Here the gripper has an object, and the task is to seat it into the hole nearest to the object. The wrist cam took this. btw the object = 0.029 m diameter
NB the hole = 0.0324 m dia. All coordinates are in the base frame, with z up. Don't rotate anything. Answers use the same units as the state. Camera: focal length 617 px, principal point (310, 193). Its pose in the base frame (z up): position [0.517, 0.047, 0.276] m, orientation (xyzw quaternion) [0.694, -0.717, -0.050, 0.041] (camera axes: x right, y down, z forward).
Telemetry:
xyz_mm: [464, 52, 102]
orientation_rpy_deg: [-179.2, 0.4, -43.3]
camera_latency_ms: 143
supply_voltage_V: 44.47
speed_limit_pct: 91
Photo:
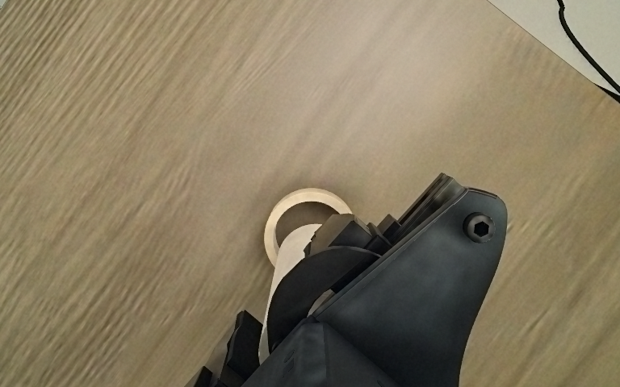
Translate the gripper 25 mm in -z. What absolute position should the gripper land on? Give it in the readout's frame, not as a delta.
[464, 52, 77]
